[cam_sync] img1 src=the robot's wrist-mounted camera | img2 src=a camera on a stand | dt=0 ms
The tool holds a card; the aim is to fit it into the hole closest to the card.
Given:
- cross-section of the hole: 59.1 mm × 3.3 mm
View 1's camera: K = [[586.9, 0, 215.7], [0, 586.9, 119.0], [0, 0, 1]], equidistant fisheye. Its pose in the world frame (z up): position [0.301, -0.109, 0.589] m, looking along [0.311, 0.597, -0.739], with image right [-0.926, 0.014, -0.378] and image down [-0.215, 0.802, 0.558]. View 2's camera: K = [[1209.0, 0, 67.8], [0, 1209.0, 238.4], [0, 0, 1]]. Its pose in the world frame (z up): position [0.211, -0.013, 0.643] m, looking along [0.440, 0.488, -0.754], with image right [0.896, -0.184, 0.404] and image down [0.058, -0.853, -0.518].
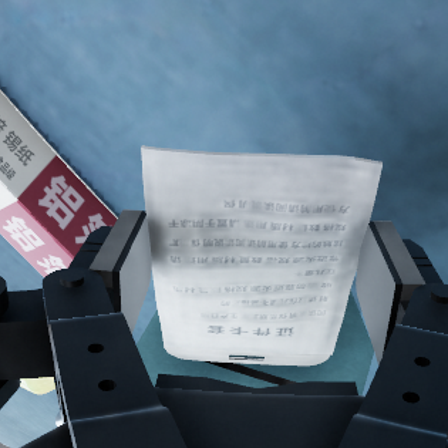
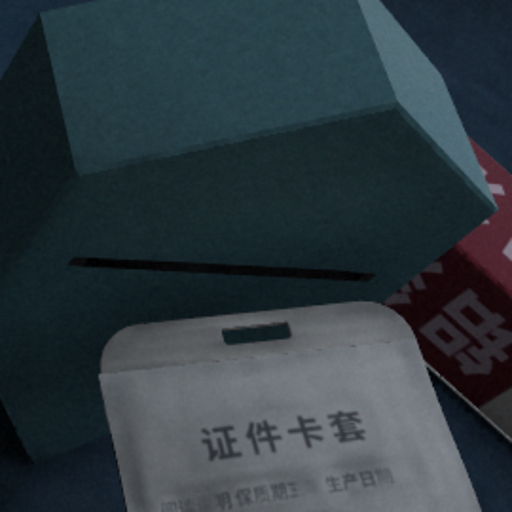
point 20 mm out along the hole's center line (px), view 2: [261, 370]
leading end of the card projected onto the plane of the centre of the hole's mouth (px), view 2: [234, 264]
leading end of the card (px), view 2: [248, 312]
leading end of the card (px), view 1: [247, 362]
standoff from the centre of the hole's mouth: 9.8 mm
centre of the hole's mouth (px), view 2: [232, 269]
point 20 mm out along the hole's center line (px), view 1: [248, 343]
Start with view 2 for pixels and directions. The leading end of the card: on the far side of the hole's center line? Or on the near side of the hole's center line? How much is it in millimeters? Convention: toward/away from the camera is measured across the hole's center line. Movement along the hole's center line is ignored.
1.8 mm to the near side
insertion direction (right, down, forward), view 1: [0.01, 0.80, 0.60]
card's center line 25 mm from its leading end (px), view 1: [249, 325]
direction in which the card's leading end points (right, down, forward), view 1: [0.01, 0.79, 0.61]
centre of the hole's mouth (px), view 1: [246, 371]
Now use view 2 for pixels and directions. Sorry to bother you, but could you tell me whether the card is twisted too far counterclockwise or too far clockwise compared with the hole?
Counterclockwise
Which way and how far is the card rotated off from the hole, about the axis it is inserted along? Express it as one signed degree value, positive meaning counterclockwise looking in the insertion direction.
+18°
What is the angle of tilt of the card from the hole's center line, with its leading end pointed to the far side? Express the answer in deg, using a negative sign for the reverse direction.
+1
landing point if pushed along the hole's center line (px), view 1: [246, 375]
